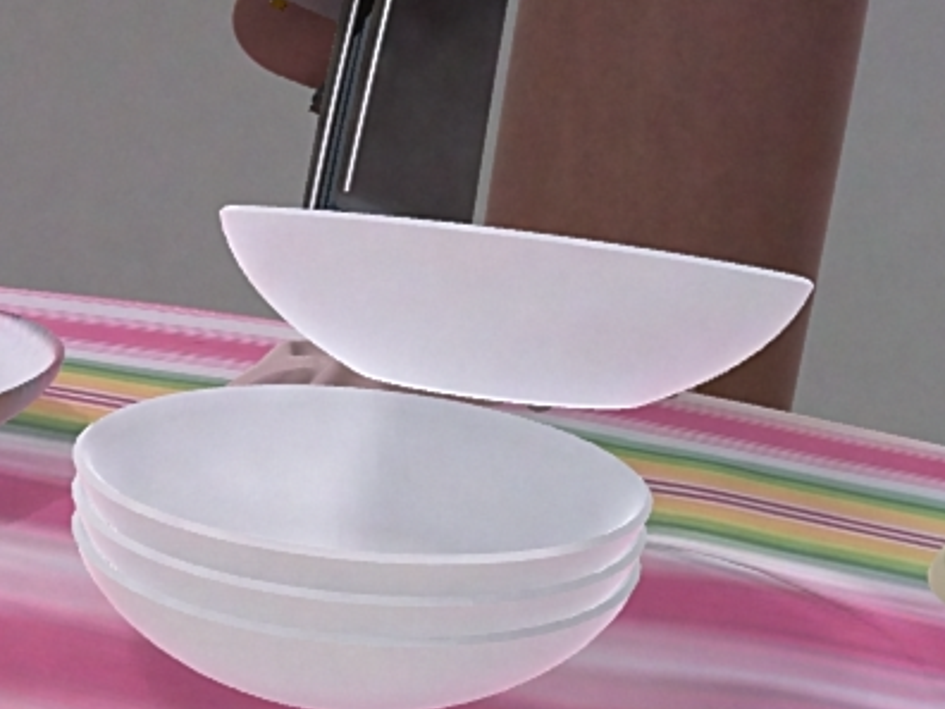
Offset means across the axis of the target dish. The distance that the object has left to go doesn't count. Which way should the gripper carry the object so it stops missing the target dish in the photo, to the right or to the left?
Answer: It should carry it to the left.
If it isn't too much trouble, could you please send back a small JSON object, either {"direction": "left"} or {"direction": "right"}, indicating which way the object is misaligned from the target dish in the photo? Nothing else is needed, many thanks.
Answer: {"direction": "right"}
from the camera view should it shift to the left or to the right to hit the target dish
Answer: to the left
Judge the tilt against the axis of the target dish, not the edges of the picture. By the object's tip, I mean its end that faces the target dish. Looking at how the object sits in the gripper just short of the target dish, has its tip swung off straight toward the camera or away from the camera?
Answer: Its tip has swung 5° toward the camera.
